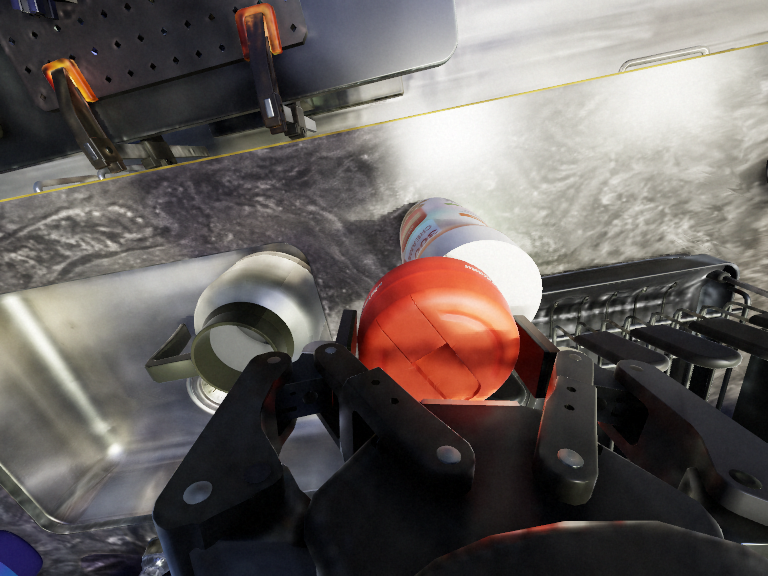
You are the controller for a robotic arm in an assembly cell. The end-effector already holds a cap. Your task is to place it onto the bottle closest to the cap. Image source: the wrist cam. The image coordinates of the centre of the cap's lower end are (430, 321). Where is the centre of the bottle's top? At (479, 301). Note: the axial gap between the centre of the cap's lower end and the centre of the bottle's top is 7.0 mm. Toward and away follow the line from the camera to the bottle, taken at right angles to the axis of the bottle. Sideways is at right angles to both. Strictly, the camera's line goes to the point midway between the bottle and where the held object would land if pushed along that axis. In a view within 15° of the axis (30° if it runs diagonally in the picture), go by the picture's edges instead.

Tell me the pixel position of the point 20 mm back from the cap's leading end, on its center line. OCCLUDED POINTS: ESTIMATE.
(435, 346)

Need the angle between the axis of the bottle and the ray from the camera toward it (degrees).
30

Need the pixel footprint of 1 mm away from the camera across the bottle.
1.6

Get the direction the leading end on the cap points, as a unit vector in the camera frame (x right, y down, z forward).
[-0.01, -0.49, 0.87]

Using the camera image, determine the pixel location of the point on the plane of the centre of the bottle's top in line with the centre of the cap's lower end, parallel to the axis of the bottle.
(428, 315)

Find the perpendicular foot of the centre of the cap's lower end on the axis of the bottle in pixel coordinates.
(482, 307)

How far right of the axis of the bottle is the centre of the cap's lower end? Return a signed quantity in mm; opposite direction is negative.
-28

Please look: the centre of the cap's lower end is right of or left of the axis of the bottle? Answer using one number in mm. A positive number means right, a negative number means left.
-28

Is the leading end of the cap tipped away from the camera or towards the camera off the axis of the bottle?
towards

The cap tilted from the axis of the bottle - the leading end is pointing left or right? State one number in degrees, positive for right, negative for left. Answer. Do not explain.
3

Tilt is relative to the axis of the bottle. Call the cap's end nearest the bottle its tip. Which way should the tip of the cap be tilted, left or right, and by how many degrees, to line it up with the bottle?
Left, 3 degrees
